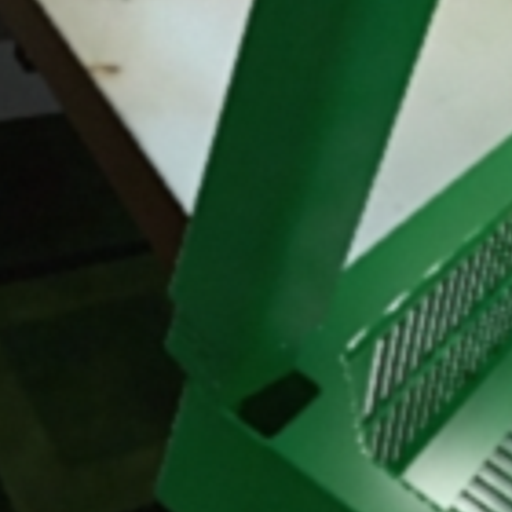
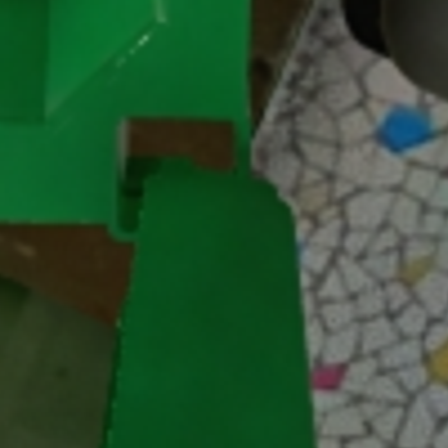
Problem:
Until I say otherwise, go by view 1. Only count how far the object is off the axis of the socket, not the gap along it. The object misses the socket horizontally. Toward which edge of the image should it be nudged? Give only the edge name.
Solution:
right
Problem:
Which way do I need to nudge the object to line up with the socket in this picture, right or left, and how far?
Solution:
Right, 6.5 mm
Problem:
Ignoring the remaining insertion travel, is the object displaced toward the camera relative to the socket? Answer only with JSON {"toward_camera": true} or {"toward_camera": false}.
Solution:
{"toward_camera": true}
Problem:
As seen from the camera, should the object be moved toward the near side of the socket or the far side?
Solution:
far
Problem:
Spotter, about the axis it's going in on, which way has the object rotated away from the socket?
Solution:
Clockwise
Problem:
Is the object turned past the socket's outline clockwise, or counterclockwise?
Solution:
clockwise
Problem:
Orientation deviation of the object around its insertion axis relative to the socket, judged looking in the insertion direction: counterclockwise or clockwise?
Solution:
clockwise
